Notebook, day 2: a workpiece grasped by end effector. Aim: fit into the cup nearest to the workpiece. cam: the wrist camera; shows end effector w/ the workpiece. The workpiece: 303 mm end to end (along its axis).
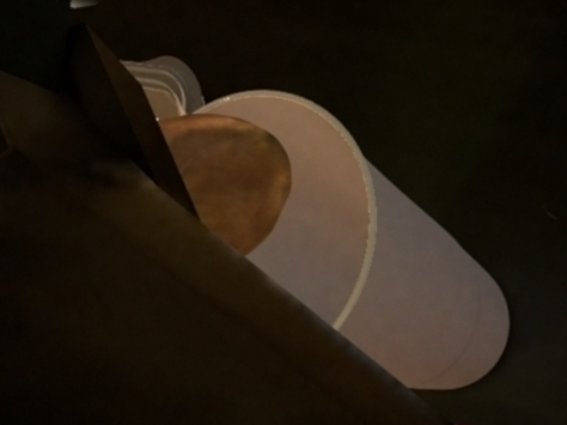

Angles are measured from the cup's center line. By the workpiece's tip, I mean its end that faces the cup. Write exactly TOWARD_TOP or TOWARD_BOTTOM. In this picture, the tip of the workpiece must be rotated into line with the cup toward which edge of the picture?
TOWARD_BOTTOM
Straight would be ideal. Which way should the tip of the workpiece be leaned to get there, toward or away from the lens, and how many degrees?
Toward the lens, 8.9°
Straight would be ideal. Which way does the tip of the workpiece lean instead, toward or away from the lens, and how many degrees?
Away from the lens, 8.9°
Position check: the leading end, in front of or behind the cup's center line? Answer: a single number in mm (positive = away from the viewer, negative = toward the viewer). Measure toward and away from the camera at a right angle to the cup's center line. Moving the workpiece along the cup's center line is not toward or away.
-12.3
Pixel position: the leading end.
(275, 207)
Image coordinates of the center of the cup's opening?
(234, 231)
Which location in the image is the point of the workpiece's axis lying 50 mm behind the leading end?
(193, 195)
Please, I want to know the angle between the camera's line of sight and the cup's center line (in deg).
36.4°
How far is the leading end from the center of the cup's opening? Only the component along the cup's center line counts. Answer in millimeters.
2.2 mm
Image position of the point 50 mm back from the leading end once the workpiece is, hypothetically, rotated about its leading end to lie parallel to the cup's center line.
(182, 162)
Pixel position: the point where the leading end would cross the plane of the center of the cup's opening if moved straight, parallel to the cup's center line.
(279, 209)
